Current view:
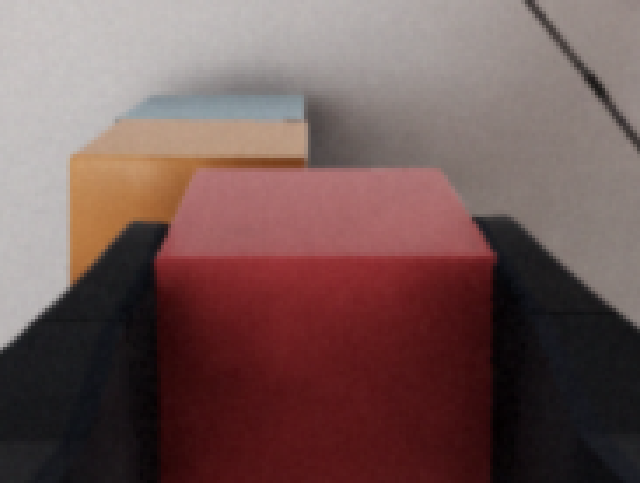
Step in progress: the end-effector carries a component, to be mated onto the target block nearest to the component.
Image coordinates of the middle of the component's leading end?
(318, 286)
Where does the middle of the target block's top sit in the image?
(186, 273)
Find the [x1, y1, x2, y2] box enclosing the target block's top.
[66, 154, 307, 390]
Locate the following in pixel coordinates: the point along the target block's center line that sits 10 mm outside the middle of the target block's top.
(177, 294)
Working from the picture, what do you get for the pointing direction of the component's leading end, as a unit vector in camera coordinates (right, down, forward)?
[0.00, -0.12, 0.99]
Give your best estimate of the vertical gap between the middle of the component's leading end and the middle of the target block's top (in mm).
4 mm
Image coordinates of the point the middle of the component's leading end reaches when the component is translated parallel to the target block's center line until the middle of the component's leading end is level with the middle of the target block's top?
(318, 279)
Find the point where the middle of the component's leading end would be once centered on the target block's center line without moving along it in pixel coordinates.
(183, 280)
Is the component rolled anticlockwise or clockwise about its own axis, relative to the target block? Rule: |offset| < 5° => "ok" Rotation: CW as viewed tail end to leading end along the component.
ok
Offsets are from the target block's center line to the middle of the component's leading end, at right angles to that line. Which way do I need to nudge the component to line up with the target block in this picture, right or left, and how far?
Left, 22 mm
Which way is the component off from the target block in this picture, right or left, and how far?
Right, 22 mm
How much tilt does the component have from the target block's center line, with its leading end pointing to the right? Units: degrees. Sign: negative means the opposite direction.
-1
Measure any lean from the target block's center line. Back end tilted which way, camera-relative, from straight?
Away from the camera.
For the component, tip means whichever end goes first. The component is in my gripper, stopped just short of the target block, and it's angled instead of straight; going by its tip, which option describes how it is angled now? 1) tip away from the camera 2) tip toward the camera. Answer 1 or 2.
2
